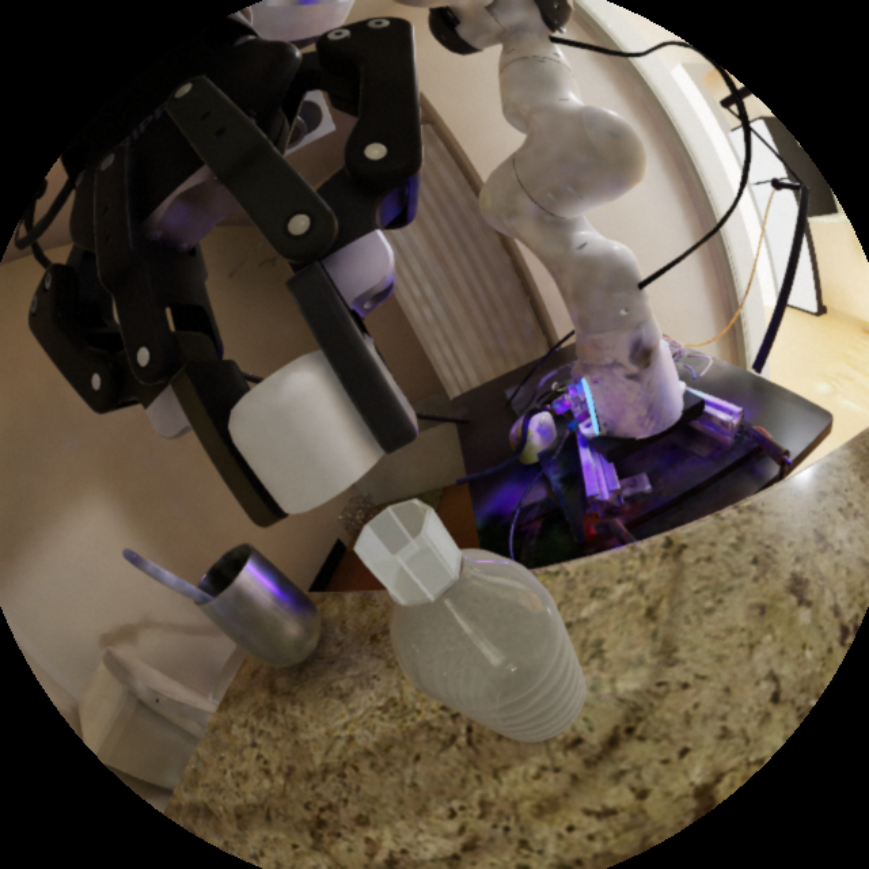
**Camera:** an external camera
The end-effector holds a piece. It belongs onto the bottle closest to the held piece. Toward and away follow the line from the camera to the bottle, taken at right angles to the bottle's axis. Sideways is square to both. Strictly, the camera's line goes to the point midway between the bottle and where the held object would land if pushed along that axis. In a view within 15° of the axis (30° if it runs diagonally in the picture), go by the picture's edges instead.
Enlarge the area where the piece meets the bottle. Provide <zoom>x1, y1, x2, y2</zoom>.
<zoom>250, 340, 560, 650</zoom>
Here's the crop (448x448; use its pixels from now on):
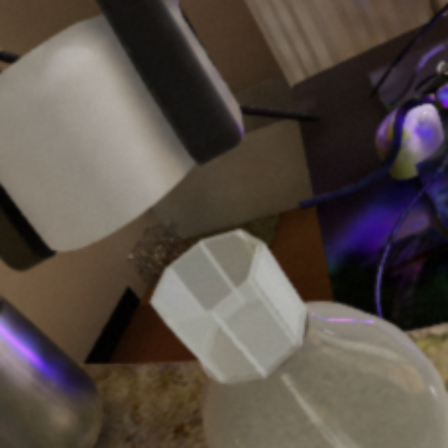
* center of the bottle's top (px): [205, 273]
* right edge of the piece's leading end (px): [201, 132]
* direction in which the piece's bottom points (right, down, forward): [0.47, 0.81, 0.34]
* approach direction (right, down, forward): [0.45, 0.82, 0.35]

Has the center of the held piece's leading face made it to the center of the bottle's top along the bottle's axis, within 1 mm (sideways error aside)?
no
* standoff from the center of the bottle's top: 22.4 mm
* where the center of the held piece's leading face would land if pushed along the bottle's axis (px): [202, 291]

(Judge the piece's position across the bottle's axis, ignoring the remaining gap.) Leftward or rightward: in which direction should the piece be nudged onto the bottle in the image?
Rightward

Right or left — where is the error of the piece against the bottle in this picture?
Left

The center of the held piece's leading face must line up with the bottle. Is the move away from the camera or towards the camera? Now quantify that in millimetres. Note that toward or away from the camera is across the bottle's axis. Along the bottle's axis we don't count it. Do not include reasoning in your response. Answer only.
4.1 mm away

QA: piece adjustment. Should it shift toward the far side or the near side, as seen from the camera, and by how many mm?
Far side, 4.1 mm
